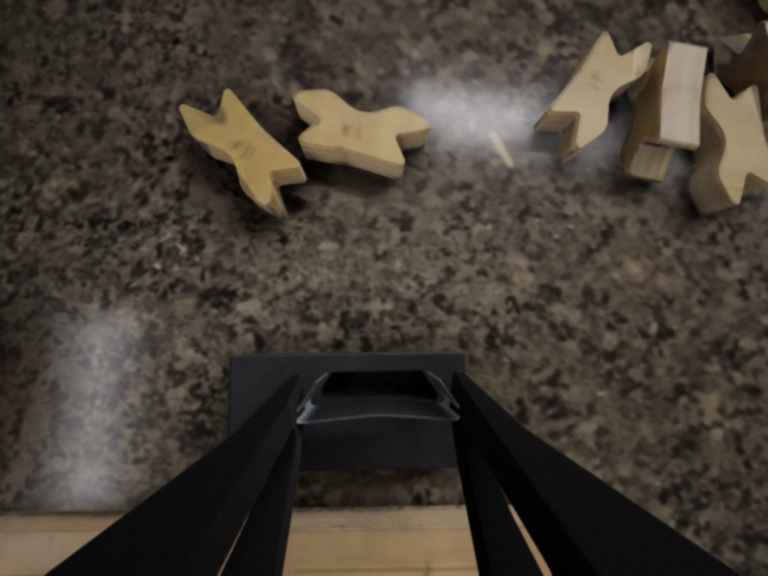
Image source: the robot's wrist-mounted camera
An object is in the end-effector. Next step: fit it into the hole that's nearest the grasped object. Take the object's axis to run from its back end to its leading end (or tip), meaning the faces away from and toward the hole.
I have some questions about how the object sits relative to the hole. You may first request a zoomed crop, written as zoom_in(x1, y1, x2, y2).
zoom_in(270, 270, 500, 500)
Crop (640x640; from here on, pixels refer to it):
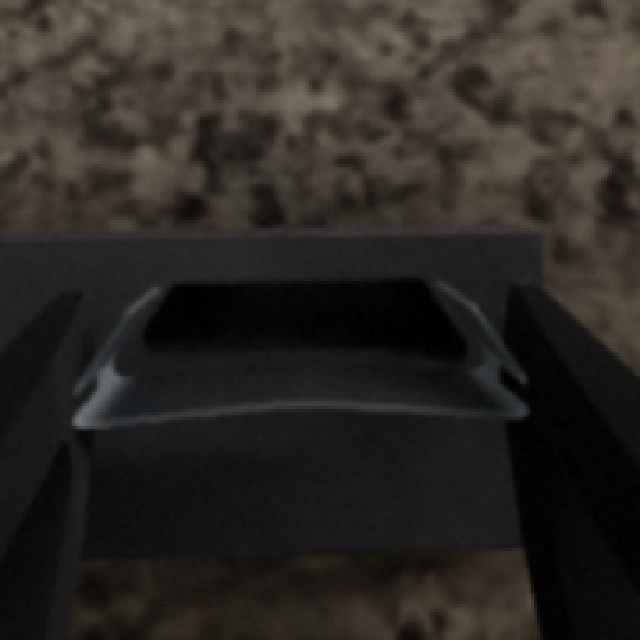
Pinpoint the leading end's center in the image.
(299, 331)
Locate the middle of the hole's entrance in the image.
(298, 325)
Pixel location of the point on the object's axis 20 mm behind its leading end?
(301, 360)
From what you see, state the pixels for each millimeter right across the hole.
7.1
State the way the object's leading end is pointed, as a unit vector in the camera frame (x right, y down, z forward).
[-0.03, 0.12, 0.99]
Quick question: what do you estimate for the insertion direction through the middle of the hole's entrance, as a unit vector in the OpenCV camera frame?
[-0.03, 0.10, 0.99]
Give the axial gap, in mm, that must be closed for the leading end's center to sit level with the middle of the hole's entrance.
Unclear from nearly end-on: probably 15 to 31 mm. A side view would settle it.
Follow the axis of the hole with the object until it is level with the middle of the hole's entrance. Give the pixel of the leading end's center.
(297, 306)
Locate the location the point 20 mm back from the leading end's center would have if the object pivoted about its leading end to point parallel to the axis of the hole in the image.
(301, 365)
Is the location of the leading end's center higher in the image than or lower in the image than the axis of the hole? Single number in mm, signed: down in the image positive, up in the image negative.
-3
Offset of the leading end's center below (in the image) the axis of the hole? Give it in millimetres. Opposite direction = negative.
-3
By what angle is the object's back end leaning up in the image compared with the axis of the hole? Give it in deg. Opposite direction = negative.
1
